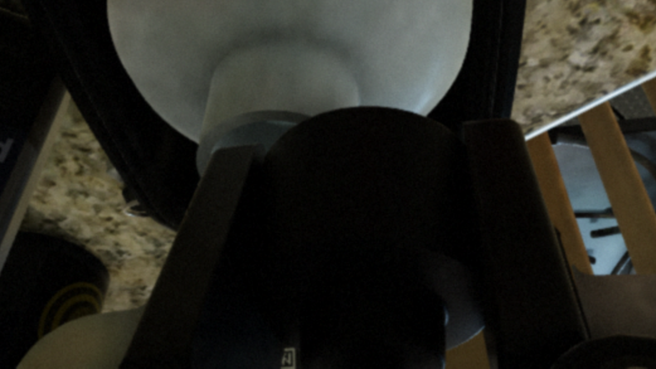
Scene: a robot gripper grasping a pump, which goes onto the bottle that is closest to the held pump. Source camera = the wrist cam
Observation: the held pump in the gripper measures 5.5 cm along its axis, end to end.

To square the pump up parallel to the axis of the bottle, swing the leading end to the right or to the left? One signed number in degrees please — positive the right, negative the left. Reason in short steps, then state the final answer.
Leading end at (366, 179)
20 mm back along its center line: (370, 318)
If it were straight, that would be at (370, 319)
The difference has a component of 1.1 px to the left
At about 9.02 px/mm, that's 1.1 / 9.02 = 0.1 mm
Its back end leans asin(0.1 / 20) = 0° that way
=> 0
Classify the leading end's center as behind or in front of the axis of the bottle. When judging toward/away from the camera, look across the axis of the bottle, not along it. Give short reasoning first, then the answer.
Leading end at (366, 179), bottle at (277, 169)
Gap along the axis ≈ 7.3 mm
Pushed straight on, it lands at (365, 139)
Its miss has a component of 32.7 px toward the viewer
Scale that way ≈ 4.61 px/mm
Offset = 32.7 / 4.61 = 7.1 mm
=> in front
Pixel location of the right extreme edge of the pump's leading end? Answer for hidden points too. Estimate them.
(472, 183)
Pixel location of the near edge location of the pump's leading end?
(375, 102)
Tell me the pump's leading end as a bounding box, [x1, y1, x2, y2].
[261, 103, 474, 240]
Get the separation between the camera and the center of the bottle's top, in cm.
9.6 cm
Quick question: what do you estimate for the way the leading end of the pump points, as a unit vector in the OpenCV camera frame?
[0.03, -0.73, 0.69]
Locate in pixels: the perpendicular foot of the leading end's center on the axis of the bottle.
(274, 208)
